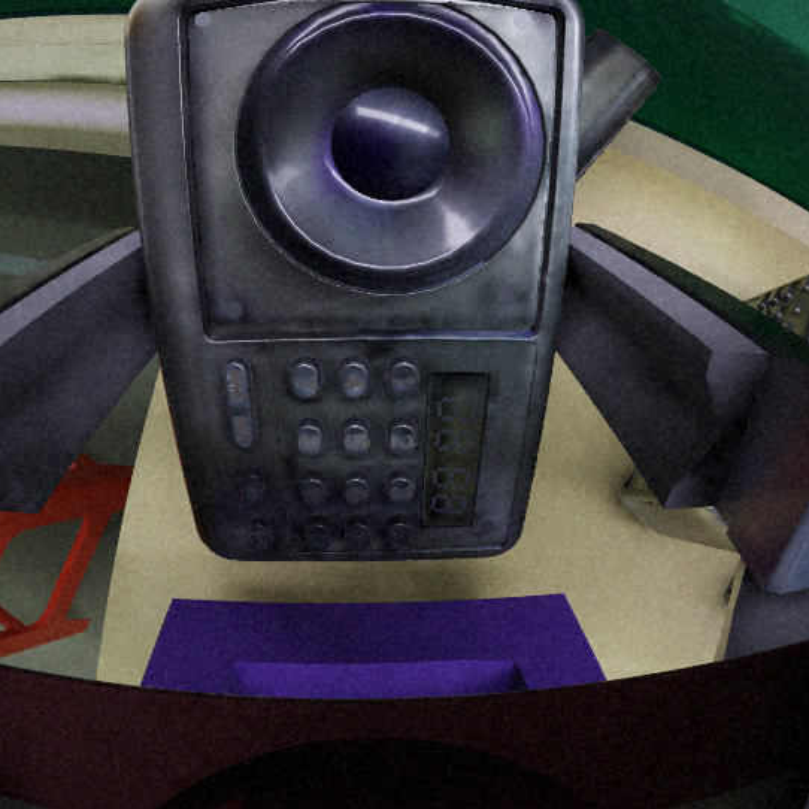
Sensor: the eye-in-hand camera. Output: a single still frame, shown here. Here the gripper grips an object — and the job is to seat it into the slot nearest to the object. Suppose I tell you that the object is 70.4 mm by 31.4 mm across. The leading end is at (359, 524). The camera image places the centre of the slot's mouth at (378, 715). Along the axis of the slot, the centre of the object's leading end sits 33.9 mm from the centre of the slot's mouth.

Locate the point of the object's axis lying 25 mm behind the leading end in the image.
(357, 432)
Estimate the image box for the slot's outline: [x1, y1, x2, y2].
[206, 655, 553, 772]
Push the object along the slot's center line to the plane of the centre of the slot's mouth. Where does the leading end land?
(359, 631)
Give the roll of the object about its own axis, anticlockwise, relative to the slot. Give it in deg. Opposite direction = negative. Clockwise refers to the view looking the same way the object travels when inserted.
-1.3
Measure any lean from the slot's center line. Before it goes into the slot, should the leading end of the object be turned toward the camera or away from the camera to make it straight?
toward
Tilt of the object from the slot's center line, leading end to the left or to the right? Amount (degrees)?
right, 1.2°
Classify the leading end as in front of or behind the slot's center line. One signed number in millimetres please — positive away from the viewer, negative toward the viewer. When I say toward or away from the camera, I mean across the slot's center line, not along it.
+28.7
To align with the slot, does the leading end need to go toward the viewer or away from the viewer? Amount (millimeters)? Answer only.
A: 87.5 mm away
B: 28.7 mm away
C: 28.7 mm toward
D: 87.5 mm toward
C
